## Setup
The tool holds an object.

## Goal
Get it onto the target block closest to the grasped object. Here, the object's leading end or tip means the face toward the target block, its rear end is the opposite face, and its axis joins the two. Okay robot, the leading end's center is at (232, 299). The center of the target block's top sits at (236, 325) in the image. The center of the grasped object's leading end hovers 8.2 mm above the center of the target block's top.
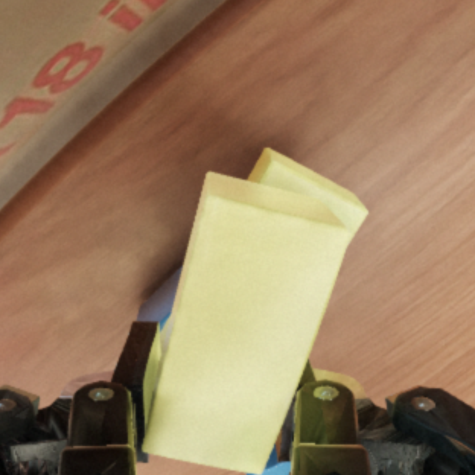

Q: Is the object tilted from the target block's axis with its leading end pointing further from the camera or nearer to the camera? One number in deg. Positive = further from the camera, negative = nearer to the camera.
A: +8
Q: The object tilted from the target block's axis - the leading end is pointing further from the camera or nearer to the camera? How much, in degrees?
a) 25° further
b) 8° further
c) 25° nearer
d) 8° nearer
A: b
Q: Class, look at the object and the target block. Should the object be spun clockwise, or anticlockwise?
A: clockwise
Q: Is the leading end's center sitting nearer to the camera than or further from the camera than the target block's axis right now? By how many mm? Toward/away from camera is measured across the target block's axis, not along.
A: 13.2 mm nearer
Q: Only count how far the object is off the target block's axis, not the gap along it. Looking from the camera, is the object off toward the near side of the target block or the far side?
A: Near side
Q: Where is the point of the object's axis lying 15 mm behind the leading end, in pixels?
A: (235, 325)
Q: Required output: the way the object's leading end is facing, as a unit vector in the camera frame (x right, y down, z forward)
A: [0.04, -0.23, 0.97]
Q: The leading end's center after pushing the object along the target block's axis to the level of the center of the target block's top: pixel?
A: (231, 284)
